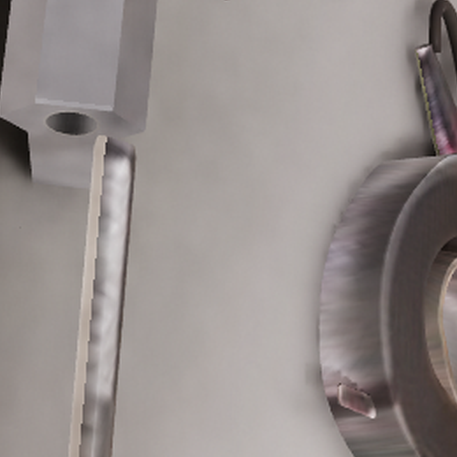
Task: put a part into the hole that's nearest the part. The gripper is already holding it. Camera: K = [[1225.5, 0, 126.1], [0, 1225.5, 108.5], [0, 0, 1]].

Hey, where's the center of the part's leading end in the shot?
[115, 135]
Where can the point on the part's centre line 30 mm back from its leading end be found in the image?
[96, 363]
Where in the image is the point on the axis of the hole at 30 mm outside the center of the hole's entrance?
[47, 346]
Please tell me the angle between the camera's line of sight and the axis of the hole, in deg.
75 degrees
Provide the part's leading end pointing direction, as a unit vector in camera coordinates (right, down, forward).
[0.08, -0.98, 0.19]
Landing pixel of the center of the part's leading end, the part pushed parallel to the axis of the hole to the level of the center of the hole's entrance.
[116, 124]
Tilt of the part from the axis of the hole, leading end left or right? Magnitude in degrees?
Left, 1 degree
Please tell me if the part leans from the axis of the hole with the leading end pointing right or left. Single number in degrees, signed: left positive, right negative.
1
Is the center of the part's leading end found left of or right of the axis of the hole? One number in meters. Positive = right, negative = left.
0.0060
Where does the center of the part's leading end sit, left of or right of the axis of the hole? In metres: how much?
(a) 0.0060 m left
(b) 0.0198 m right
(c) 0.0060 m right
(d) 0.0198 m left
c
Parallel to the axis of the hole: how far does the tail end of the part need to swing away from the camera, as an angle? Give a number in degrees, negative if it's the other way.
-5
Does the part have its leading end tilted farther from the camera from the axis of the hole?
No
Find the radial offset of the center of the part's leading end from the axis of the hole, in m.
0.0065 m
